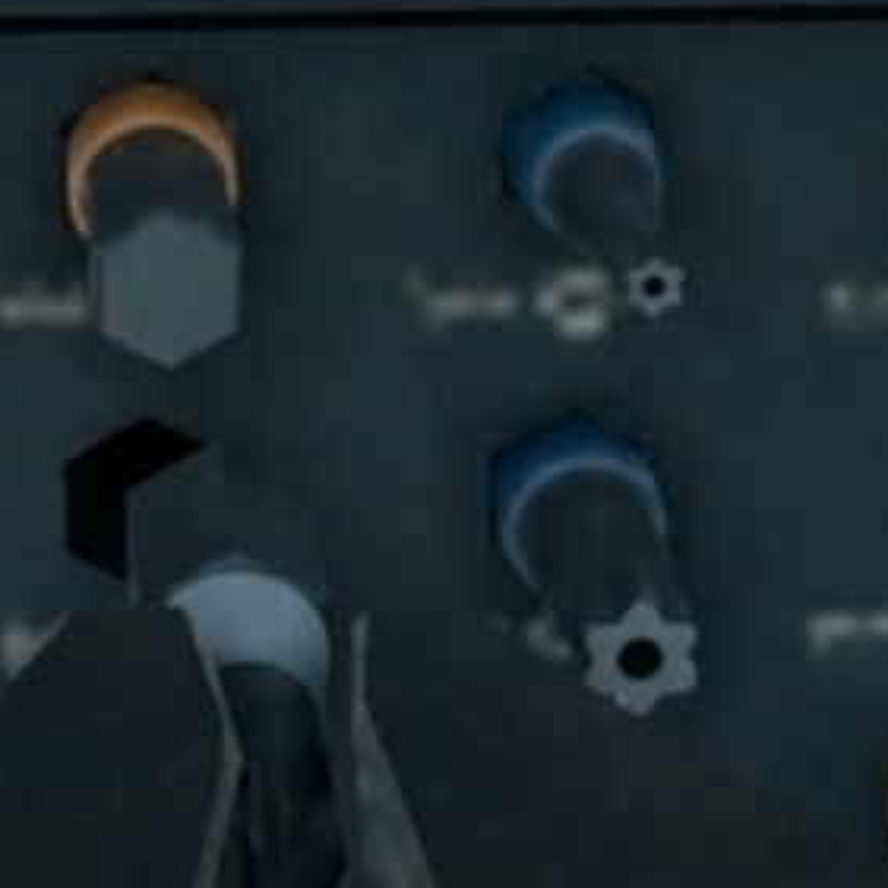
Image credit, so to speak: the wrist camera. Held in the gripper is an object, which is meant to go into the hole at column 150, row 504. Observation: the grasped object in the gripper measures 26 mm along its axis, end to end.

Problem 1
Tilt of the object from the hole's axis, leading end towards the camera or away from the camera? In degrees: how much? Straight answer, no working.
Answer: 1 degree towards
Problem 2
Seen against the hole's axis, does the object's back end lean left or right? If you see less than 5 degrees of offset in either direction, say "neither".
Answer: neither
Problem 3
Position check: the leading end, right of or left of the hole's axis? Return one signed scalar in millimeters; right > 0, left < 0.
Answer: 2.4
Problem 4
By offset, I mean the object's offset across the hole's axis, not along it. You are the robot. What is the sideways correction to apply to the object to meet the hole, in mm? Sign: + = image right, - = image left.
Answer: -2.4 mm
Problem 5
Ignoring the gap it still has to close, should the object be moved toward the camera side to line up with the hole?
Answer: No
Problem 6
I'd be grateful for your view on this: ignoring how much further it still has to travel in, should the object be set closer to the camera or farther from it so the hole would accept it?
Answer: farther
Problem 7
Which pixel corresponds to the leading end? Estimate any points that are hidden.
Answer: (215, 529)
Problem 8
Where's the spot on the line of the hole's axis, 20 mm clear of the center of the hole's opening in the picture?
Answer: (178, 734)
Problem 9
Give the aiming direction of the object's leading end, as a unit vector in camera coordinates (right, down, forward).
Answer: [-0.02, -0.27, 0.96]
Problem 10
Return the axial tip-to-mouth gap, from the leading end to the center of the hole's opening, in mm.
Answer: 19.2
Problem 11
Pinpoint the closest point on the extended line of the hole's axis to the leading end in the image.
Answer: (176, 724)
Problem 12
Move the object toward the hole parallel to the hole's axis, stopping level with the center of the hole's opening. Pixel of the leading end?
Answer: (183, 333)
